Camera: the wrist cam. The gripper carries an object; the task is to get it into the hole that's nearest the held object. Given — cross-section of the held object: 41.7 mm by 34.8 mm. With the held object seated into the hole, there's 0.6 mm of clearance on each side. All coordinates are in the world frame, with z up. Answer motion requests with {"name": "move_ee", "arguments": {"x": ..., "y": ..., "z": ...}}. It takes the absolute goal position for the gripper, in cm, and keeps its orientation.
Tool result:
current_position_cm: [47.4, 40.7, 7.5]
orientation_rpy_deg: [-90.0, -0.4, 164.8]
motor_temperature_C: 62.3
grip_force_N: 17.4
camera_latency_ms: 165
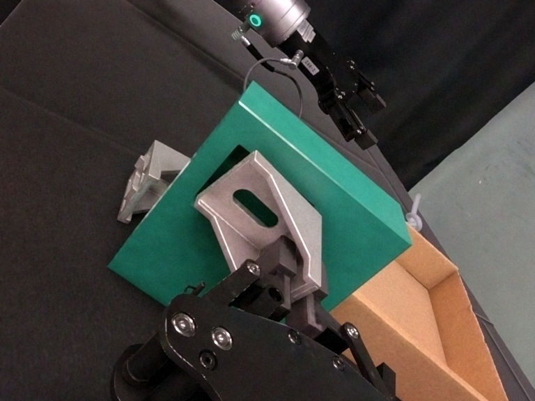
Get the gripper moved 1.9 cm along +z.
{"name": "move_ee", "arguments": {"x": 47.4, "y": 40.7, "z": 9.4}}

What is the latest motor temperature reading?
62.3 C
